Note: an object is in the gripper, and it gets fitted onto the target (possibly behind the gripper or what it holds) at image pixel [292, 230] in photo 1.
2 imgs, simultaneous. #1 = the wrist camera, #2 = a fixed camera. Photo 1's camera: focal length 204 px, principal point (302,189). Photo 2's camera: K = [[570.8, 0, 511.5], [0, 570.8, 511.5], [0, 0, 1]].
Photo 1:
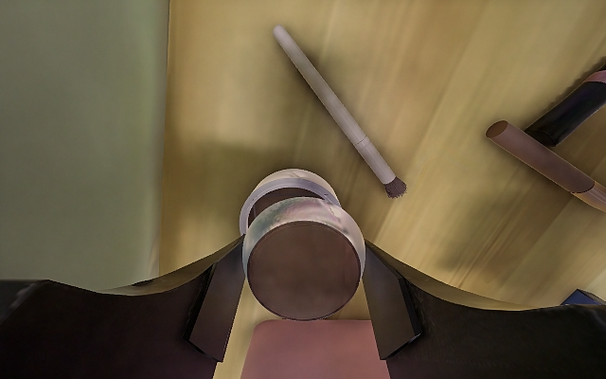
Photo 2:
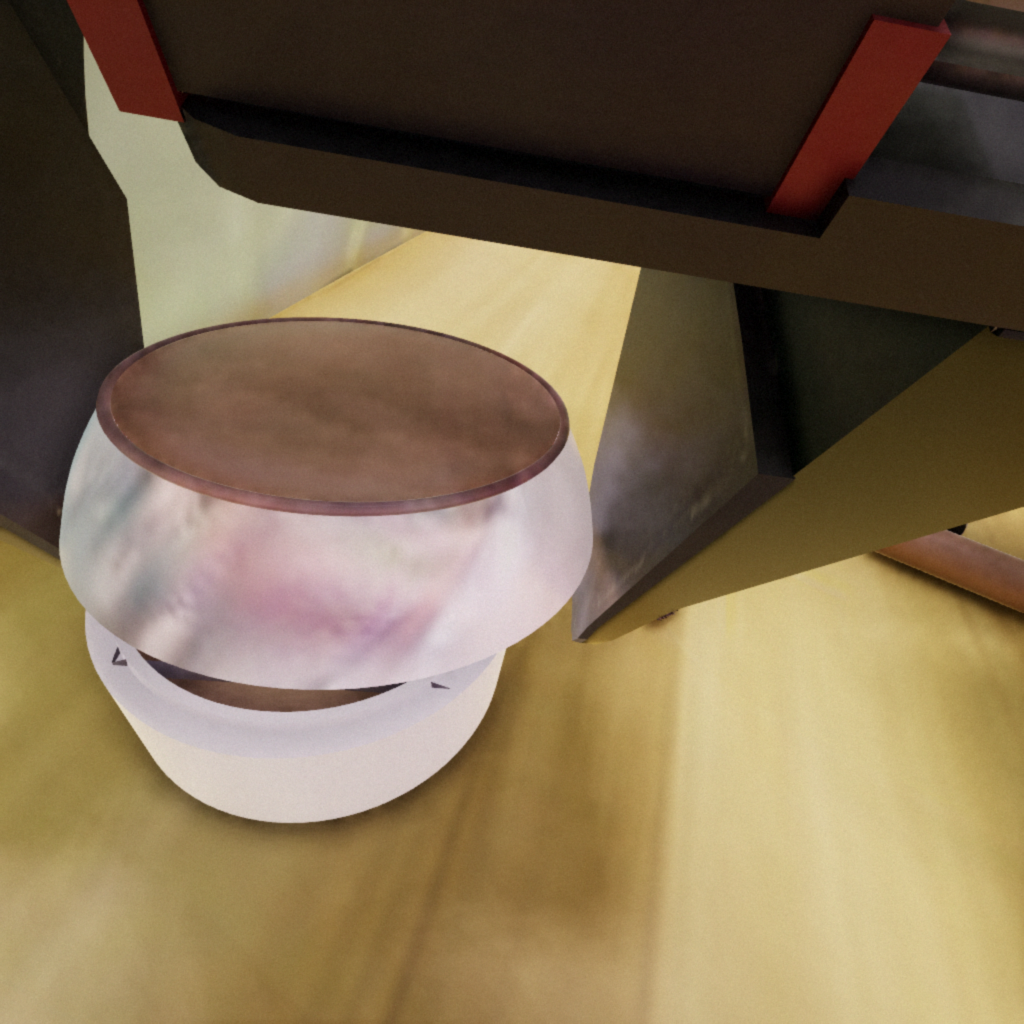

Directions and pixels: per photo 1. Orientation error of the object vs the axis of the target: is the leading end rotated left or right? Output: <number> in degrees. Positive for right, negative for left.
0
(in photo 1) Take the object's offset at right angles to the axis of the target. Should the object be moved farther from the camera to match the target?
No
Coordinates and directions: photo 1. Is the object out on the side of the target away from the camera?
Yes
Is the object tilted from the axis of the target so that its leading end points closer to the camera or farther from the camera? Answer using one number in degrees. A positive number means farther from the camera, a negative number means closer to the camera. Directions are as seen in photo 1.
7
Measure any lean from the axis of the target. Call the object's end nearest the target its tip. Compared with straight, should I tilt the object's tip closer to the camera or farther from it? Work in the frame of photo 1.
Closer to the camera.
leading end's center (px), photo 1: (303,256)
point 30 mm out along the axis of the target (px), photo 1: (288,259)
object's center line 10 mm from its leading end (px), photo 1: (303,265)
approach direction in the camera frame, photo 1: [0.01, -0.35, 0.94]
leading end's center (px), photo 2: (357,492)
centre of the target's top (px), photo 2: (322,552)
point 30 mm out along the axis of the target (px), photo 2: (307,415)
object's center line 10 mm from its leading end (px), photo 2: (357,435)
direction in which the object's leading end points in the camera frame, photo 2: [-0.15, 0.82, 0.55]
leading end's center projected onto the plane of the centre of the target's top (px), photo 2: (361,578)
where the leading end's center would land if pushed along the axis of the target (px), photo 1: (304,237)
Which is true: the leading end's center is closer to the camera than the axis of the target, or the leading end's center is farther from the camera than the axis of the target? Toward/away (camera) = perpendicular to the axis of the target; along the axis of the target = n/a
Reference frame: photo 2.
closer
